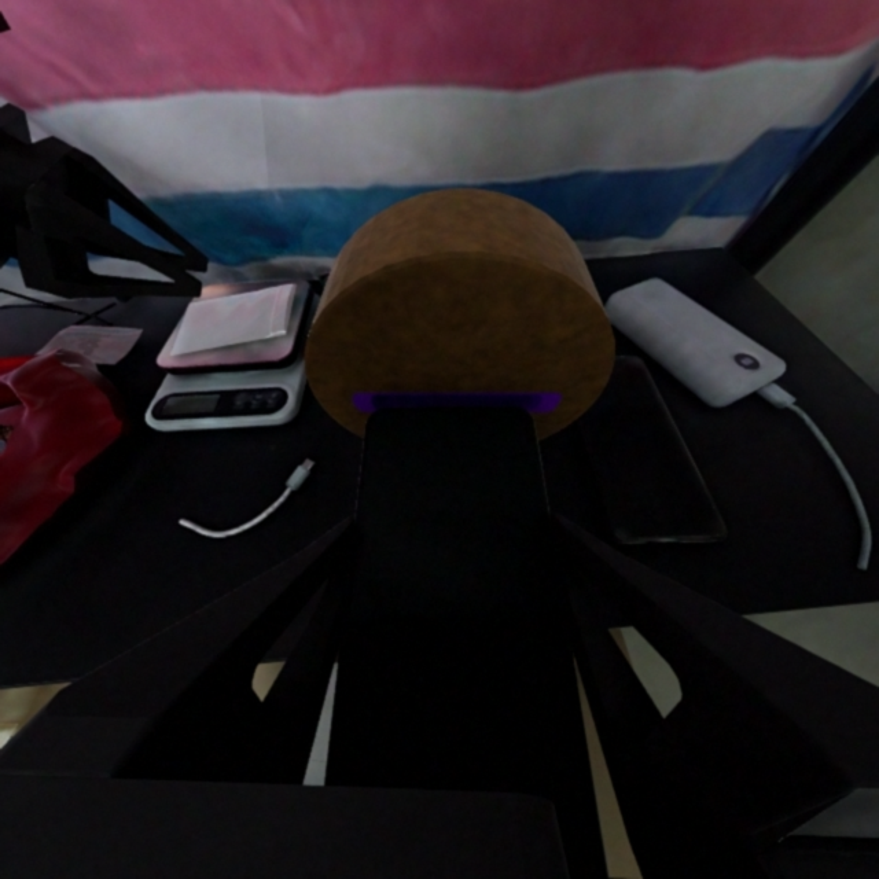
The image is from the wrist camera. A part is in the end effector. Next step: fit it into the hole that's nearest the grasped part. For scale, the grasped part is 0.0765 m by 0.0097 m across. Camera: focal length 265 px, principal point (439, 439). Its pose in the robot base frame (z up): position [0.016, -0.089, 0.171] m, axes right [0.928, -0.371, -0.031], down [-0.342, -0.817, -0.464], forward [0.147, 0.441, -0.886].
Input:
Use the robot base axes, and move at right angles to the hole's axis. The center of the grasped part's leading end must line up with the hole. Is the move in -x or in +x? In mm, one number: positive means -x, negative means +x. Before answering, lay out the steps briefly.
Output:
Move right ≈ 3.0 mm, along [0.92, -0.38, 0.02]
Move away from the camera ≈ -0.5 mm, along [0.02, -0.01, -1.00]
x: 3.0 × 0.92 + -0.5 × 0.02 = 2.8 mm
Answer: -2.8
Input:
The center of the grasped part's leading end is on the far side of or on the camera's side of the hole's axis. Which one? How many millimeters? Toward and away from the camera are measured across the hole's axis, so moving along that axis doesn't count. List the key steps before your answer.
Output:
Leading end at (448, 409), hole at (455, 403)
Gap along the axis ≈ 3.2 mm
Pushed straight in, it lands at (448, 403)
Its miss has a component of 0.6 px away from the camera
Scale that way ≈ 1.24 px/mm
Offset = 0.6 / 1.24 = 0.5 mm
Answer: Far side, 0.5 mm
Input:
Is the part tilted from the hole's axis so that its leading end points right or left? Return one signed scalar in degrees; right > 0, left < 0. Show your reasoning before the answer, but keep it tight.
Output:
Leading end at (448, 409)
50 mm back along its center line: (451, 520)
If it were straight, that would be at (449, 518)
The difference has a component of 2.0 px right
At about 2.58 px/mm, that's 2.0 / 2.58 = 0.8 mm
Its rear end leans asin(0.8 / 50) = 1° that way, so its leading end points left
Answer: -1
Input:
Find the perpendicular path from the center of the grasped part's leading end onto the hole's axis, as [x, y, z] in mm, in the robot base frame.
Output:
[2.7, -1.1, 0.6]
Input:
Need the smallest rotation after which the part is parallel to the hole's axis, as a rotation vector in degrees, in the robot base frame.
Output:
[-4, 2, -1]
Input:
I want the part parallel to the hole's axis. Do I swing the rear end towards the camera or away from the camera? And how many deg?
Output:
Towards, 5 degrees
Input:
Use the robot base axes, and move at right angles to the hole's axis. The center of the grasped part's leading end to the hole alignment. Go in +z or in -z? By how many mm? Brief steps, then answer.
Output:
Move right ≈ 3.0 mm, along [0.92, -0.38, 0.02]
Move away from the camera ≈ -0.5 mm, along [0.02, -0.01, -1.00]
z: 3.0 × 0.02 + -0.5 × -1.0 = 0.6 mm
Answer: +z, 0.6 mm
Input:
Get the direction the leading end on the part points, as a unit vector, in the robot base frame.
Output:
[0.36, 0.93, 0.08]
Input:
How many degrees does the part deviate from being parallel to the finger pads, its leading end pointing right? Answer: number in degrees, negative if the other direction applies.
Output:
-1
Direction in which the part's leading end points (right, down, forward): [-0.01, -0.92, 0.39]
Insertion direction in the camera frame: [0.01, -0.89, 0.46]
